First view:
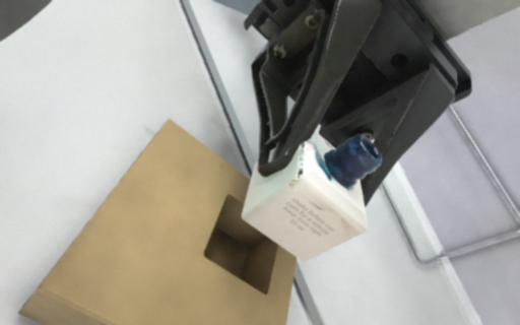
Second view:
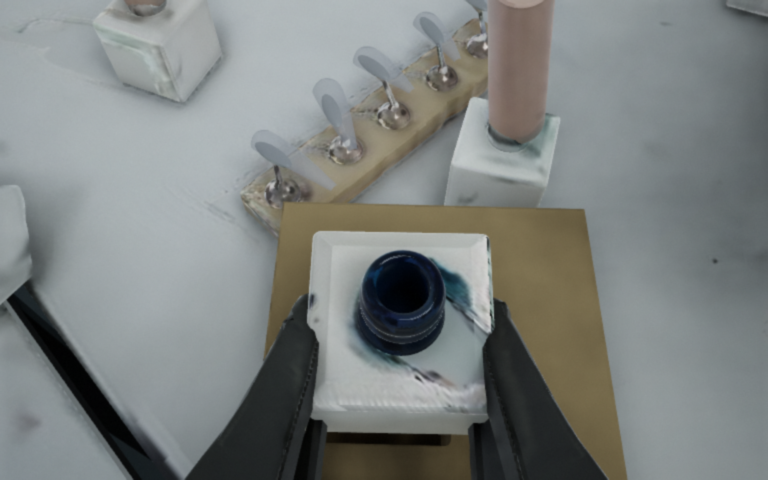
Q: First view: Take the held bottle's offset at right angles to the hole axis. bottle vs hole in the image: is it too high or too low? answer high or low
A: high
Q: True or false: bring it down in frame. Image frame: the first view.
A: True
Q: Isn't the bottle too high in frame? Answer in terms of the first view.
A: Yes
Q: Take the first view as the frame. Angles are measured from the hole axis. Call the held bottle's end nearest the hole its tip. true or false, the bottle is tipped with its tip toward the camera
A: true
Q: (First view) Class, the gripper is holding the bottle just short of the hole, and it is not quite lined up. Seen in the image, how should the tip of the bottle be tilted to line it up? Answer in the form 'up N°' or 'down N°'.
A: up 3°
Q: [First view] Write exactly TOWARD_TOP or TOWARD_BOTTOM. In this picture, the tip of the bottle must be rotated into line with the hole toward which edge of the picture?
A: TOWARD_TOP
